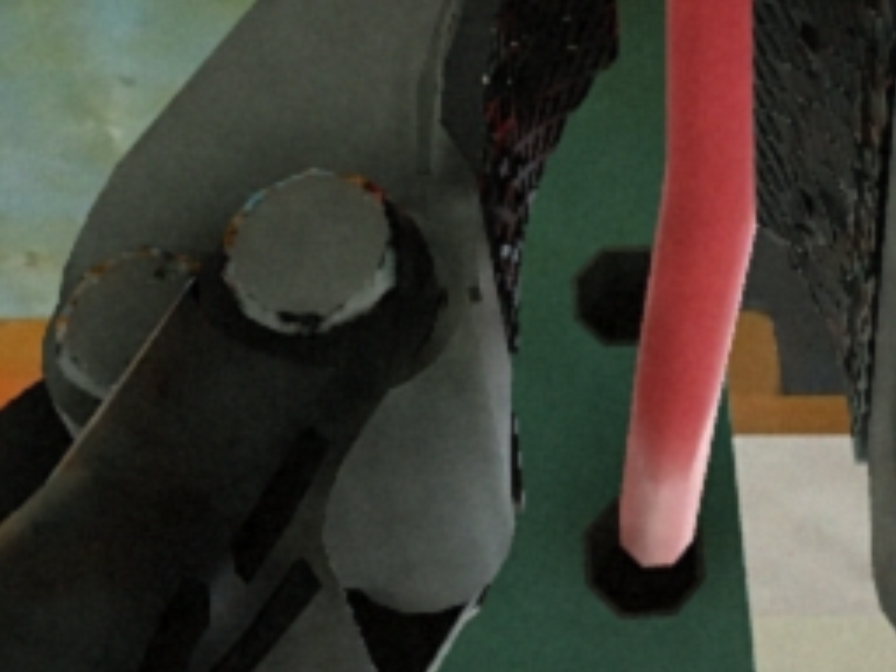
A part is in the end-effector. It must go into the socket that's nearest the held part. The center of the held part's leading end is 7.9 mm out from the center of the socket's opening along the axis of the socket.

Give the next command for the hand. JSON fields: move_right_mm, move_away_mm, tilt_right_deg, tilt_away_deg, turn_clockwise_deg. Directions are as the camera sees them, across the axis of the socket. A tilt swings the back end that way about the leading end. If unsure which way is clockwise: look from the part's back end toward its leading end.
{"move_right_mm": -1.6, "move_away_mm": -0.1, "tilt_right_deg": -1, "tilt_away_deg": 0, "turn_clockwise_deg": 0}
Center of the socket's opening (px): (643, 555)
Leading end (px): (655, 527)
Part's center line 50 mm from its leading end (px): (655, 323)
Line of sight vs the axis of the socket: 22°
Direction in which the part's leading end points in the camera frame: [0.03, 0.67, 0.74]
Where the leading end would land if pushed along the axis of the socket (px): (656, 554)
